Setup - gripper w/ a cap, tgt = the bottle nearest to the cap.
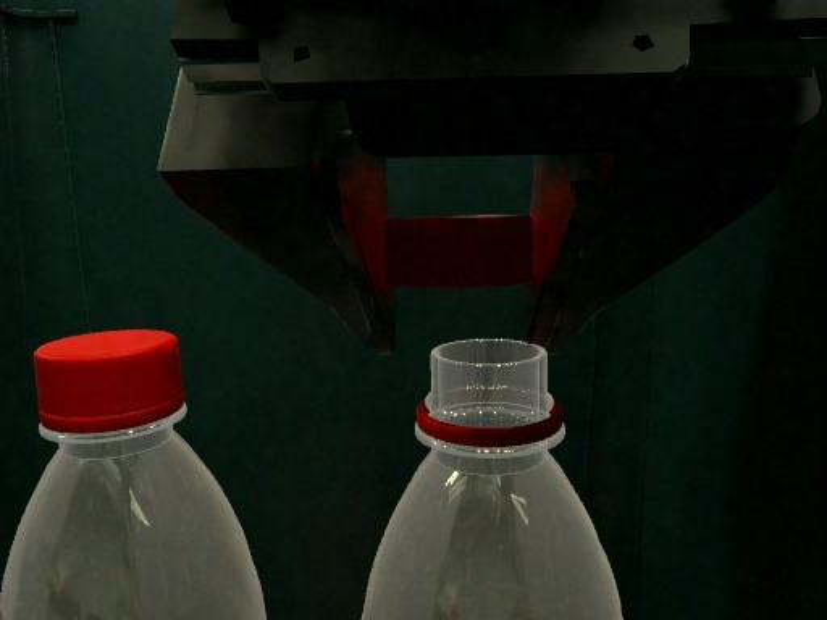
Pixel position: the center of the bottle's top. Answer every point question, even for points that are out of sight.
[488, 350]
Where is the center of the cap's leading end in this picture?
[458, 280]
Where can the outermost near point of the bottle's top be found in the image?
[489, 364]
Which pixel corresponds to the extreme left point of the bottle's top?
[430, 351]
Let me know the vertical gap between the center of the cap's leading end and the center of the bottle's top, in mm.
15.3 mm
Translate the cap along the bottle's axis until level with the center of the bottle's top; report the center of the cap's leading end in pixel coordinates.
[459, 350]
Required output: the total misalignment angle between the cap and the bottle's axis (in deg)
1°
